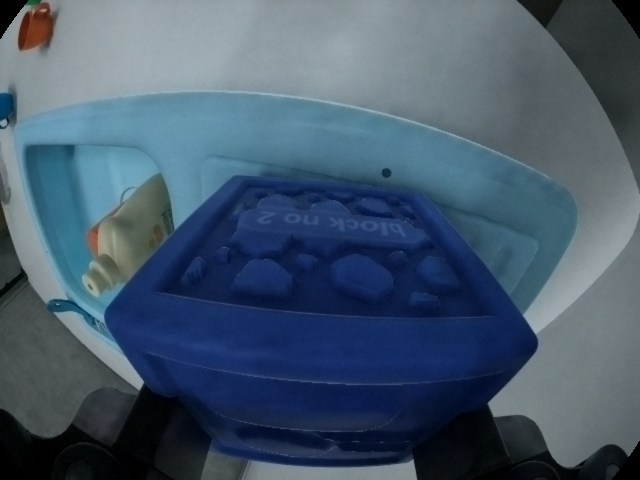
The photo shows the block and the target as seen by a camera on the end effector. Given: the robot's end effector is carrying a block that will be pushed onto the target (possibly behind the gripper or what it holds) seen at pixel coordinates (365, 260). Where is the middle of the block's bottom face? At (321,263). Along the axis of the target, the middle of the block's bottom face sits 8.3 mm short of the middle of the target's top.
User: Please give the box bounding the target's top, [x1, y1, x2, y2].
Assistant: [198, 155, 545, 336]
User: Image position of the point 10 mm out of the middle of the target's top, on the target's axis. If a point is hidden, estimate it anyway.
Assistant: (363,279)
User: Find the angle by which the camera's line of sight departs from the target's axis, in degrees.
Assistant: 35 degrees
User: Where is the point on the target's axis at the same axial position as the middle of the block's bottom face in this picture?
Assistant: (363,275)
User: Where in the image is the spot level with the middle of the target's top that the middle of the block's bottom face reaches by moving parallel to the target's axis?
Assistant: (326,249)
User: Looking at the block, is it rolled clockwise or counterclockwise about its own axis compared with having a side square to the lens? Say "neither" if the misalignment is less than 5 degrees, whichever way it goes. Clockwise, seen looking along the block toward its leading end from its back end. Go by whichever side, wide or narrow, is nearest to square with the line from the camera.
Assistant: neither
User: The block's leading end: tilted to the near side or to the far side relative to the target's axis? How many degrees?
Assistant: far side, 2 degrees
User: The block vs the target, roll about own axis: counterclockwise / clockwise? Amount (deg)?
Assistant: counterclockwise, 4 degrees
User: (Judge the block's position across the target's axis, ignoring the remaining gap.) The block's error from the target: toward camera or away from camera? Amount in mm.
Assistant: Toward camera, 1.5 mm.
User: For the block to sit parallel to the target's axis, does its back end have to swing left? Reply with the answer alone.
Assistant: yes
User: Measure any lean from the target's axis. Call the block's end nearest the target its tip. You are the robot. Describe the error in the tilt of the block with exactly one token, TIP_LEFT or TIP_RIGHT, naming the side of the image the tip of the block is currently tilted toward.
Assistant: TIP_LEFT
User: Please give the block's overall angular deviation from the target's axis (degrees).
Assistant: 10 degrees
